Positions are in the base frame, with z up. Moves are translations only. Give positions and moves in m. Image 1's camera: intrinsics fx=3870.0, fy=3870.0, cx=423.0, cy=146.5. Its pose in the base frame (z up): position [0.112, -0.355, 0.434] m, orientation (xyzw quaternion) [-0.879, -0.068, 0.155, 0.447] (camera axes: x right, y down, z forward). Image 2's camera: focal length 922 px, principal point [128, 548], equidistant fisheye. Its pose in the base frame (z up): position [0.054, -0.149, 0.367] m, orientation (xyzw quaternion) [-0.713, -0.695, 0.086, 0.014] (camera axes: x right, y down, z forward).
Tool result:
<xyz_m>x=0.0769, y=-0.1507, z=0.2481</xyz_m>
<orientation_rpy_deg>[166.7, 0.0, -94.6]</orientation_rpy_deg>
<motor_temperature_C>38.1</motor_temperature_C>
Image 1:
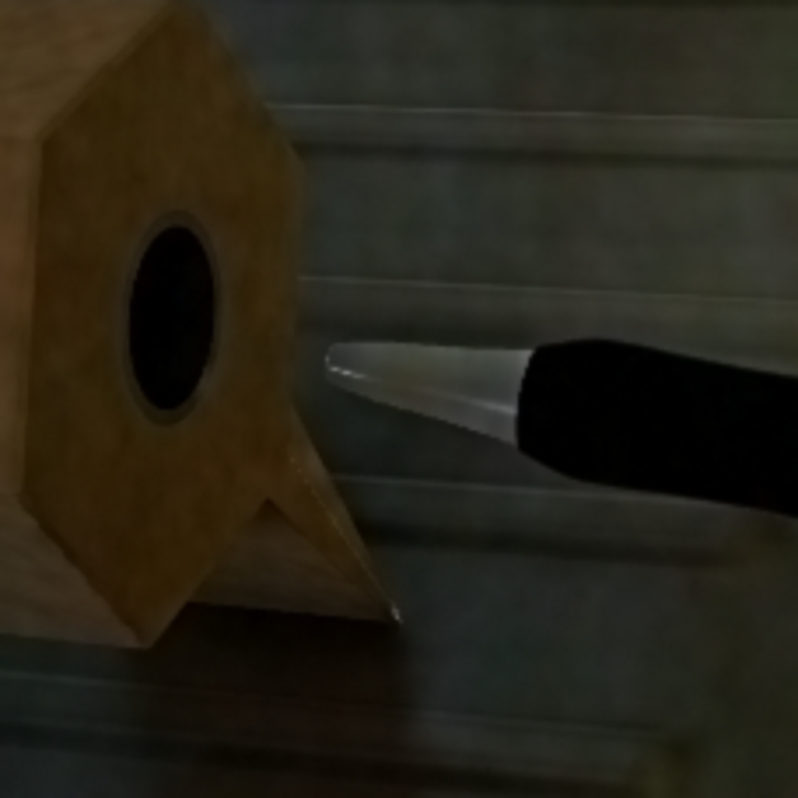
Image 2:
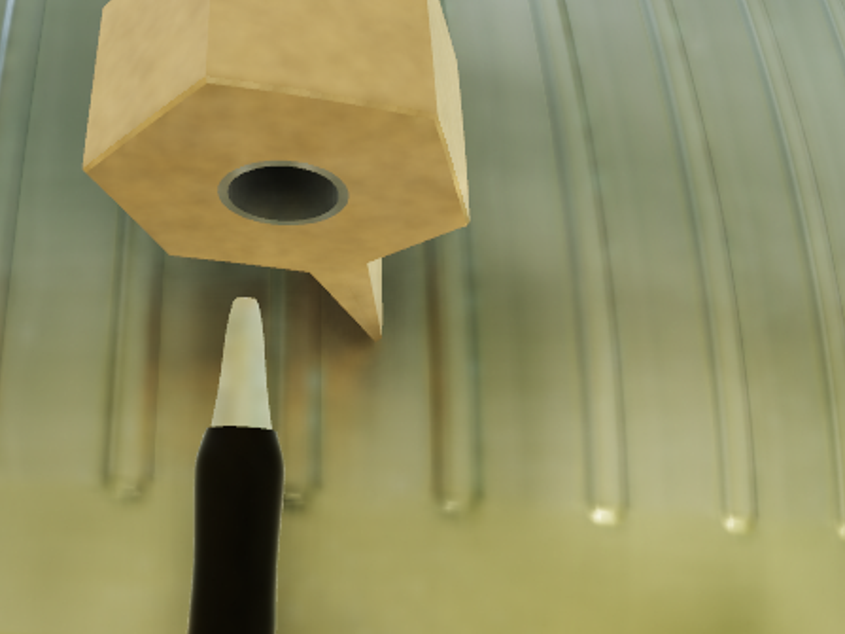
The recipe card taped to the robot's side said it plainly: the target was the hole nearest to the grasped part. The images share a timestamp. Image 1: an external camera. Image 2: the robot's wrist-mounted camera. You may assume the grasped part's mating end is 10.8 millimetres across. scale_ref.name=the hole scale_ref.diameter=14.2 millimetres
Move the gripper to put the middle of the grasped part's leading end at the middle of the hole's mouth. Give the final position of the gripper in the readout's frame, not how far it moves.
x=0.0622, y=-0.1450, z=0.2478
